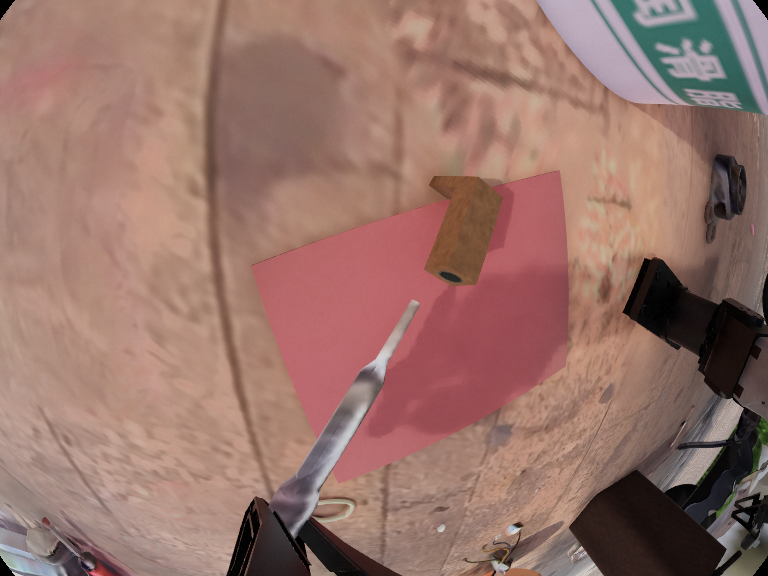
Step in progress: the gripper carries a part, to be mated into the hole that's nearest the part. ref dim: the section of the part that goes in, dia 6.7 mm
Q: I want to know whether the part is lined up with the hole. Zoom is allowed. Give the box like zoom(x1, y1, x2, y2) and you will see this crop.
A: zoom(340, 230, 490, 380)
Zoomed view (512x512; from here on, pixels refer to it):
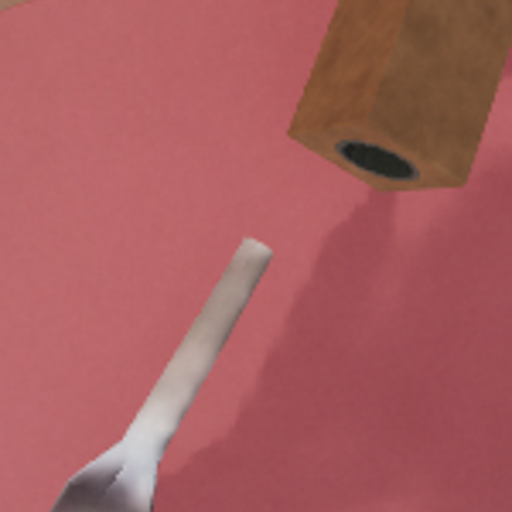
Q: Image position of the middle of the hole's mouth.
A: (377, 161)
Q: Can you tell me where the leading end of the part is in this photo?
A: (259, 246)
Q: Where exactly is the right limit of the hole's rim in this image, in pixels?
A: (412, 174)
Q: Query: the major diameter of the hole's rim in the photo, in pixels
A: 74 px
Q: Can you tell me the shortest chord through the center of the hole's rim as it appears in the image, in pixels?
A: 24 px
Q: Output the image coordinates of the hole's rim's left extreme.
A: (342, 147)
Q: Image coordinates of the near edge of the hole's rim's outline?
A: (382, 149)
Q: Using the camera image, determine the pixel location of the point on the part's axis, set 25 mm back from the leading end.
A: (153, 428)
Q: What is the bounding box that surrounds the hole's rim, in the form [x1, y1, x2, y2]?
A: [342, 143, 412, 177]
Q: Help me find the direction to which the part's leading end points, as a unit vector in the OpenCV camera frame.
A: [0.50, -0.84, 0.19]
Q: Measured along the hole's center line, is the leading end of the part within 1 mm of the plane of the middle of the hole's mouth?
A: No
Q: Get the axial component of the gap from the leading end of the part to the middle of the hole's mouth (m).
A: 0.0154 m
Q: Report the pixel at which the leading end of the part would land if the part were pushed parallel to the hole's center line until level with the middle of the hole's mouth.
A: (304, 131)
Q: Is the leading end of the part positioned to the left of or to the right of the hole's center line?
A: Left
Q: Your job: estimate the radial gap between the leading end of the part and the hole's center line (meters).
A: 0.0097 m
